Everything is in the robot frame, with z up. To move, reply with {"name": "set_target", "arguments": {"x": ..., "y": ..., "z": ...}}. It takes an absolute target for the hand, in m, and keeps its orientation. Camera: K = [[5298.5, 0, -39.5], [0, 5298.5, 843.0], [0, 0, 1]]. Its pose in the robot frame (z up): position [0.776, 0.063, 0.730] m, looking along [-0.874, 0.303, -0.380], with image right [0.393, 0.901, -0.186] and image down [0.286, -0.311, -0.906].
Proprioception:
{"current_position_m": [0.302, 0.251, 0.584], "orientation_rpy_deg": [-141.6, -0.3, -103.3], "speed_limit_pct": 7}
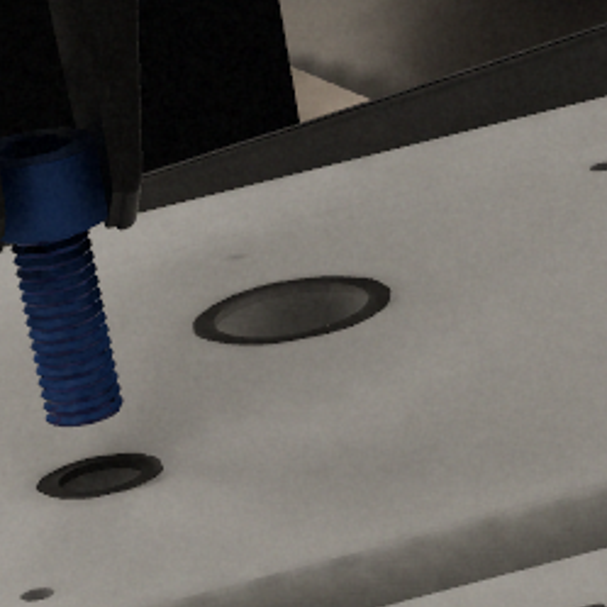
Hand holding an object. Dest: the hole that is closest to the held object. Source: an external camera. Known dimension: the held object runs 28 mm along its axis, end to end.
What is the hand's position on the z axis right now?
0.584
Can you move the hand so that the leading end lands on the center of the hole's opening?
{"name": "set_target", "arguments": {"x": 0.304, "y": 0.251, "z": 0.578}}
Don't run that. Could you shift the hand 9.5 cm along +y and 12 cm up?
{"name": "set_target", "arguments": {"x": 0.302, "y": 0.346, "z": 0.704}}
